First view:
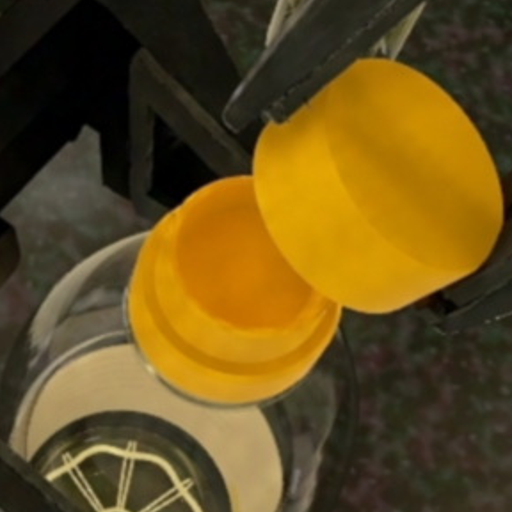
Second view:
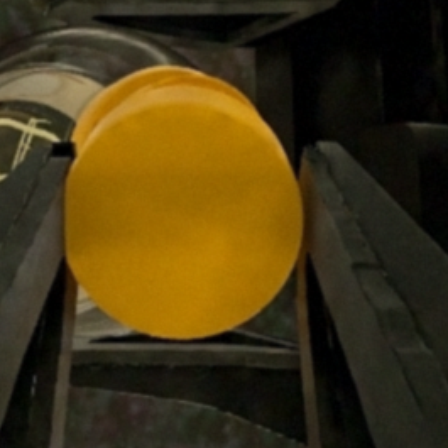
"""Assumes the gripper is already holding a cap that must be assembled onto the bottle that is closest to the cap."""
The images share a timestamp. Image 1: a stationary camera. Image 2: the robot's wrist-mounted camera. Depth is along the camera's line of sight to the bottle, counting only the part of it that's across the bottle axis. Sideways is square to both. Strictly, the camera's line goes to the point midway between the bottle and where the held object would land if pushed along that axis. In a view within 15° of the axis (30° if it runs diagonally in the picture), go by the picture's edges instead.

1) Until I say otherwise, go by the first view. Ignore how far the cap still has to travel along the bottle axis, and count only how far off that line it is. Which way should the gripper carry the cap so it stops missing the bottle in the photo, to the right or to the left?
It should carry it to the left.

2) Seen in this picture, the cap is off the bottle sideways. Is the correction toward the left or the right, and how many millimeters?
Toward the left, 7.3 mm

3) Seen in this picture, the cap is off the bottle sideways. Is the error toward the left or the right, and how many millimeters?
Toward the right, 7.3 mm

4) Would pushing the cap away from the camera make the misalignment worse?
Yes

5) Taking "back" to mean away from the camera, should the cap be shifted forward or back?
forward

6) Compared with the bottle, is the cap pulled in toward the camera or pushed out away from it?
Pushed out

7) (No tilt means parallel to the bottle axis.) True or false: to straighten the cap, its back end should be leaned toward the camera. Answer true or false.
true

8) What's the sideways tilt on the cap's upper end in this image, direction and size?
Right, 21°

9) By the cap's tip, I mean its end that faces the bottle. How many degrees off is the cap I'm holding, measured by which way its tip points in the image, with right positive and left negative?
-21°

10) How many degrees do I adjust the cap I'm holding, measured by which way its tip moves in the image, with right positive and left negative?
21°
